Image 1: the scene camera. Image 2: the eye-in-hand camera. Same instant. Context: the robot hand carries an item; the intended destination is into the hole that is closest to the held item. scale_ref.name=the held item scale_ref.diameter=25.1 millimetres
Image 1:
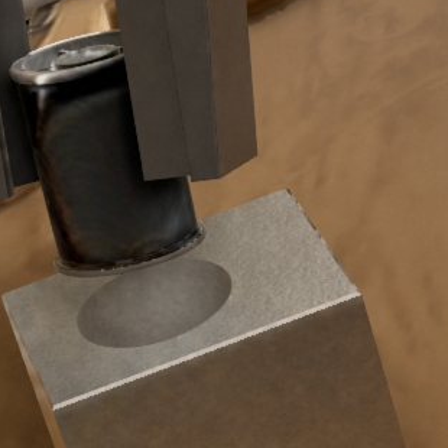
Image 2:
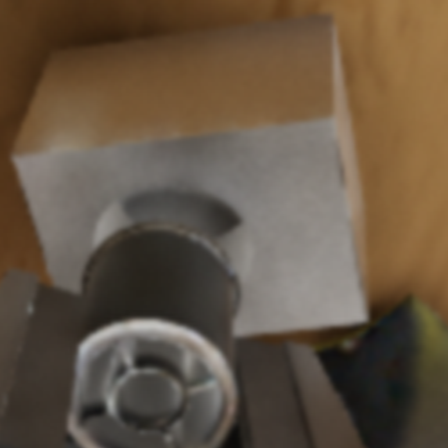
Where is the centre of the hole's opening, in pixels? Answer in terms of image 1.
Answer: [154, 302]
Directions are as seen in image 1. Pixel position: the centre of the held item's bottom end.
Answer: [130, 249]
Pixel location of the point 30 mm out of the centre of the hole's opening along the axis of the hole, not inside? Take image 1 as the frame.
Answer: [102, 144]
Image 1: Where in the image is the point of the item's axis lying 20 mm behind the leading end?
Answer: [102, 131]
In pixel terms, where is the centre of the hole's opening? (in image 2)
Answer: [173, 250]
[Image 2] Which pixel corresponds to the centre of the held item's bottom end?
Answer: [160, 292]
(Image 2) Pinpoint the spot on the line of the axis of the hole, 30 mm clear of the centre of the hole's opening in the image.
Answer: [152, 371]
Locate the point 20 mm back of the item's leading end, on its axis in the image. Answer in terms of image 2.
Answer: [153, 354]
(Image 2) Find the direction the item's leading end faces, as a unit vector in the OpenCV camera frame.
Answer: [0.02, -0.22, 0.98]
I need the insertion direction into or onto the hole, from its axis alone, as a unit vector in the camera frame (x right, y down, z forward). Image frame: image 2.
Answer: [0.08, -0.41, 0.91]
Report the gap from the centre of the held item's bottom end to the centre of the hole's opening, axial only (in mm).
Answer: 11
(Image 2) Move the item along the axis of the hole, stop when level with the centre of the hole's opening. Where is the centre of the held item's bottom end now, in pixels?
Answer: [167, 252]
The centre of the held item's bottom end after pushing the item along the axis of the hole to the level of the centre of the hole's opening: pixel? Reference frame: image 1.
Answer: [148, 305]
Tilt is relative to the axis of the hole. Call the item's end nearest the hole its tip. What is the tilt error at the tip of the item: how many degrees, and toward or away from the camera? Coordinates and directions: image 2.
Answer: 12° away from the camera
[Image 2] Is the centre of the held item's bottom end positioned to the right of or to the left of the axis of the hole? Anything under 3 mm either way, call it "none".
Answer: none
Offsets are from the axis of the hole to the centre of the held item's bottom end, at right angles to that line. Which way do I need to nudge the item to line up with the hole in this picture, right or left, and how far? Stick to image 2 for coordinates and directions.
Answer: Right, 1 mm
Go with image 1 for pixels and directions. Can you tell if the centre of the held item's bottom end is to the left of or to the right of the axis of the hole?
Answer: left
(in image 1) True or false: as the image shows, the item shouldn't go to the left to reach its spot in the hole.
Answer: True
